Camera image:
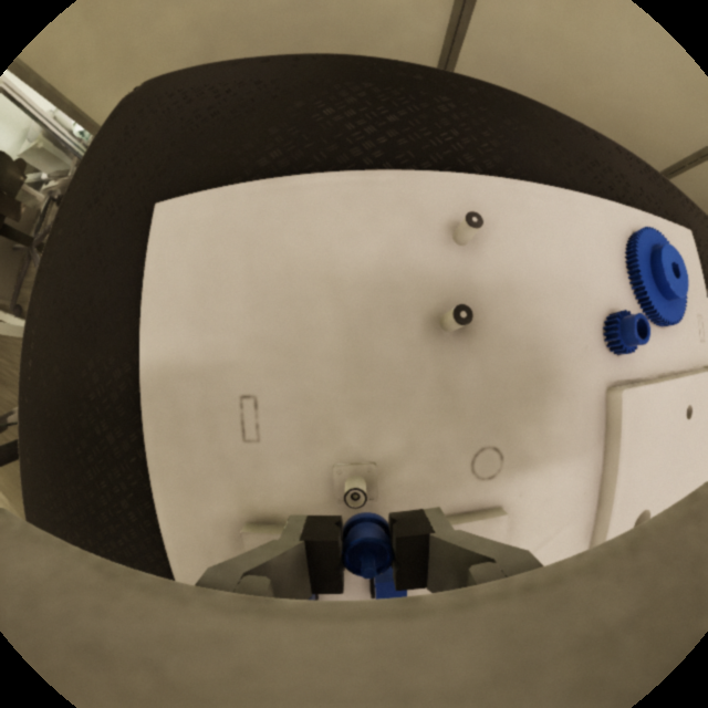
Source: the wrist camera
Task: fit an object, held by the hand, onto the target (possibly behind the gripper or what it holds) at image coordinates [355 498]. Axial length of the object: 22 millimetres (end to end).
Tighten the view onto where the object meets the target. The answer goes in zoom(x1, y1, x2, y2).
zoom(310, 480, 430, 600)
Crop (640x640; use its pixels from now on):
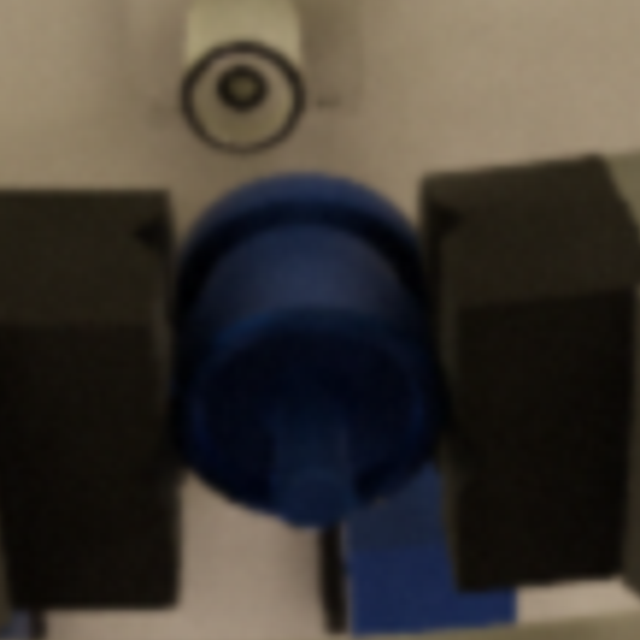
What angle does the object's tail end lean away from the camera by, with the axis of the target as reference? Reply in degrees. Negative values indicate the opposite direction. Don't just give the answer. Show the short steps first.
If it were straight, the object would be seen about 29° from end-on
It's seen about 29° from end-on
Its tail end leans 29 - 29 = 0°
So: 0
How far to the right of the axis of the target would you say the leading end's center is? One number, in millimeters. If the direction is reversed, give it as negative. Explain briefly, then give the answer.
Leading end at [299, 280], target at [242, 100]
Gap along the axis ≈ 20.2 mm
Pushed straight on, it lands at [291, 139]
Its miss has a component of 47.2 px to the right
Scale that way ≈ 14.74 px/mm
Offset = 47.2 / 14.74 = 3.2 mm
So: 3.2
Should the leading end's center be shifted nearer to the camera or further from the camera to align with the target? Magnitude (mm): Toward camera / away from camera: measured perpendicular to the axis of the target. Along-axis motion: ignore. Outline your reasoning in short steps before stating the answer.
Leading end at [299, 280], target at [242, 100]
Gap along the axis ≈ 20.2 mm
Pushed straight on, it lands at [291, 139]
Its miss has a component of 40.6 px further from the camera
Scale that way ≈ 13.1 px/mm
Offset = 40.6 / 13.1 = 3.1 mm
So: Nearer, 3.1 mm
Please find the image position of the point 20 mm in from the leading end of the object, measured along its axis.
[312, 479]
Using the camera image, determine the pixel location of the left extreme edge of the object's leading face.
[170, 282]
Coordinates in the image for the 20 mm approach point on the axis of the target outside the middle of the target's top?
[241, 234]
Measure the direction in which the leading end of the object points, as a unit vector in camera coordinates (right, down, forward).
[0.01, 0.06, 1.00]
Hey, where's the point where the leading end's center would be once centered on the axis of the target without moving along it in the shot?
[241, 235]
